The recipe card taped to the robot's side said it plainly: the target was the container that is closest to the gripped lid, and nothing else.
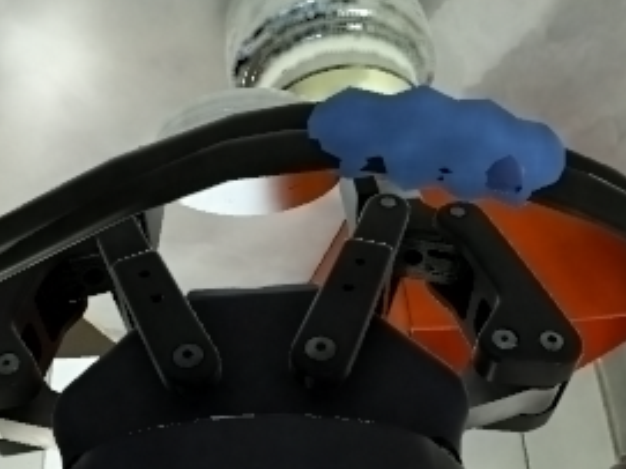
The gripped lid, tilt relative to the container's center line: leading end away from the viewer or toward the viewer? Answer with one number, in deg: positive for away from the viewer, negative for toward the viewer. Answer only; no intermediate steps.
-8
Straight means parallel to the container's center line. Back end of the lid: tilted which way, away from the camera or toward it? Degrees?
Away from the camera, 8°
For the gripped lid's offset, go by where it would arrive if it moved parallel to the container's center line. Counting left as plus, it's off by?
32.9 mm
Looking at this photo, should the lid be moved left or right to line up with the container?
It should be moved right.
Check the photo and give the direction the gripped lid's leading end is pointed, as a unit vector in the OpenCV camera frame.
[-0.04, -0.87, 0.49]
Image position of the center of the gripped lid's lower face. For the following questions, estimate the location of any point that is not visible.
(248, 143)
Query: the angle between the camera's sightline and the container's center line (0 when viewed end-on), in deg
50
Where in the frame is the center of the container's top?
(343, 127)
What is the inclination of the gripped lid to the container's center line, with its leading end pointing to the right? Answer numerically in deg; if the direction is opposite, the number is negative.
1
